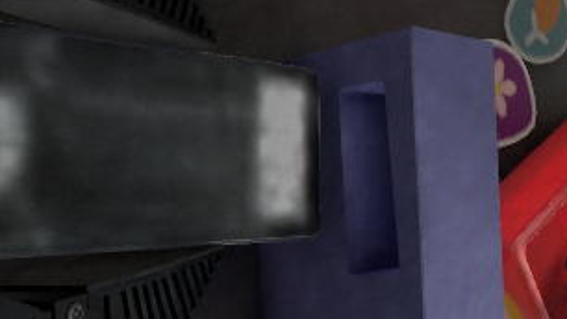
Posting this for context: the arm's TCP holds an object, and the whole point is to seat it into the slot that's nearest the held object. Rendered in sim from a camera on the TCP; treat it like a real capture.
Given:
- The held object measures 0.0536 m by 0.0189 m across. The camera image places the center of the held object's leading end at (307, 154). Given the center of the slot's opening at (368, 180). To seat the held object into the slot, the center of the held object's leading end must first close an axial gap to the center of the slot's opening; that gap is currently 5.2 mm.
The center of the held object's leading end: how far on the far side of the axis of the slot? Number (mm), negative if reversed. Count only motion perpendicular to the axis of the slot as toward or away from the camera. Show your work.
Leading end at (307, 154), slot at (368, 180)
Gap along the axis ≈ 5.2 mm
Pushed straight in, it lands at (320, 154)
Its miss has a component of 47.8 px away from the camera
Scale that way ≈ 1.97 px/mm
Offset = 47.8 / 1.97 = 24.3 mm
Answer: 24.3

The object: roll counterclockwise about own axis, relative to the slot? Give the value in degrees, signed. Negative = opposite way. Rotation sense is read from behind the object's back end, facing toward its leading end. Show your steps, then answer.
Across its leading end, its midline runs from (306, 235) to (307, 72)
Matched to the slot, that would run from (309, 235) to (304, 73)
So it's rolled about 5° clockwise
Answer: -5

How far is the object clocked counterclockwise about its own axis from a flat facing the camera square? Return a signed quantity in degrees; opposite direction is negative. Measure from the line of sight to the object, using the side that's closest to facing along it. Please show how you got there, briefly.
Across its leading end, its midline runs from (306, 235) to (307, 72)
Square to the camera, that would run from (305, 235) to (308, 72)
So it's rolled about 1° counterclockwise
Answer: 1

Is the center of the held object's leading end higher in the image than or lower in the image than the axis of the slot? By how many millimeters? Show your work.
Leading end at (307, 154), slot at (368, 180)
Gap along the axis ≈ 5.2 mm
Pushed straight in, it lands at (320, 154)
Its miss has a component of 25.8 px up in the image
Scale that way ≈ 3.14 px/mm
Offset = 25.8 / 3.14 = 8.2 mm
Answer: Higher, 8.2 mm

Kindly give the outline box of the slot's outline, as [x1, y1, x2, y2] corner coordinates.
[339, 82, 399, 277]

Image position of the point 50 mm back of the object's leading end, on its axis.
(153, 147)
